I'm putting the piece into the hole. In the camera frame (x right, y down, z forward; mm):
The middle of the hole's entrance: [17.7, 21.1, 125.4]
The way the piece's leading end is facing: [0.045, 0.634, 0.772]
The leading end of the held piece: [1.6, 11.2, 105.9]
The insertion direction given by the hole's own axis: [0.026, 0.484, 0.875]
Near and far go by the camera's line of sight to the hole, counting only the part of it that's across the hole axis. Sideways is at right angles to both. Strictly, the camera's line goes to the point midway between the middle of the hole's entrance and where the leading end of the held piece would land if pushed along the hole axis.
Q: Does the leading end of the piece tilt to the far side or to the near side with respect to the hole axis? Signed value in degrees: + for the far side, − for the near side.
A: -10
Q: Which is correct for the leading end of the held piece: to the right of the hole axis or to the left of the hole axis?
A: left
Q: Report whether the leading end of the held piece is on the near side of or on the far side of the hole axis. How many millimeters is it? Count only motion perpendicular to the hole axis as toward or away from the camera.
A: 3.2 mm to the near side
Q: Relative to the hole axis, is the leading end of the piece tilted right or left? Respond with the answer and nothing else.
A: right
